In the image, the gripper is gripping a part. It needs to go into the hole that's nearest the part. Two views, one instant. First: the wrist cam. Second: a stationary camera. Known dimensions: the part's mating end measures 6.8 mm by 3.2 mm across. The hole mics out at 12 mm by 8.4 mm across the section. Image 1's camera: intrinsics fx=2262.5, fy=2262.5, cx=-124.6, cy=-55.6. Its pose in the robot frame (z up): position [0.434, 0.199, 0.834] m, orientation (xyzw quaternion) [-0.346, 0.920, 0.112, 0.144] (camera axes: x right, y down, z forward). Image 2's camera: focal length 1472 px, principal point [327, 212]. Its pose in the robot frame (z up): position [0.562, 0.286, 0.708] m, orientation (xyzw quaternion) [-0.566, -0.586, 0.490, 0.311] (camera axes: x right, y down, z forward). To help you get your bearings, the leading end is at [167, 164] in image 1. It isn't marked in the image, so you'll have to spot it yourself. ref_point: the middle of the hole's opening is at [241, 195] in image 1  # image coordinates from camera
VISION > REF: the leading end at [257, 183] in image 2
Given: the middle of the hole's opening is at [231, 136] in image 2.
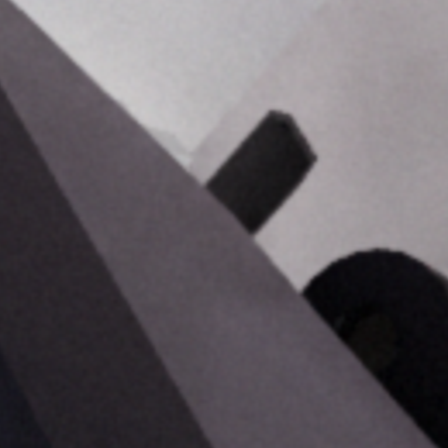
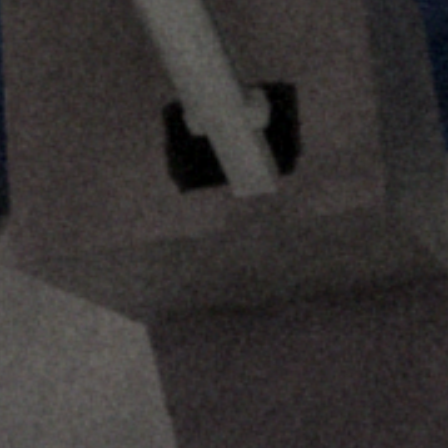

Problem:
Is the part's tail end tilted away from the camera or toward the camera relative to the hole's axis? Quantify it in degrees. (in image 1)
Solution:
22° toward

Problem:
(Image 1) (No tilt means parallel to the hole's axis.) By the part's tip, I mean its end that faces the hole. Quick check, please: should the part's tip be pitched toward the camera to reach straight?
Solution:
Yes

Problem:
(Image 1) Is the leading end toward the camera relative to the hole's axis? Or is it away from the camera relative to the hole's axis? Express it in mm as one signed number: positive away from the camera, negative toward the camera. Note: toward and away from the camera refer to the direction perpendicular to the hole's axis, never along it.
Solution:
6.4

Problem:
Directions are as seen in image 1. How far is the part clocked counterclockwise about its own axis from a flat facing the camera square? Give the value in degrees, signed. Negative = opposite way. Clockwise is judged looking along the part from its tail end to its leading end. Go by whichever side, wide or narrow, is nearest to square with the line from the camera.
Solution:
-30

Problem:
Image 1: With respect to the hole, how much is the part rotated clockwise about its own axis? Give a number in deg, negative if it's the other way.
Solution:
2

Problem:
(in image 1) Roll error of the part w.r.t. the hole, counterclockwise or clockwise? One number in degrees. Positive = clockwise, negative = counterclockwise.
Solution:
2
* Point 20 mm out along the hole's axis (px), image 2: [156, 68]
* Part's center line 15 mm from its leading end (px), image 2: [208, 72]
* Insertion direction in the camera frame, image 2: [0.24, 0.23, 0.94]
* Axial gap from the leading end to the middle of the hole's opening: 2.9 mm
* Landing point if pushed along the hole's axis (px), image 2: [266, 190]
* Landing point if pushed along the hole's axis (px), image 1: [195, 181]
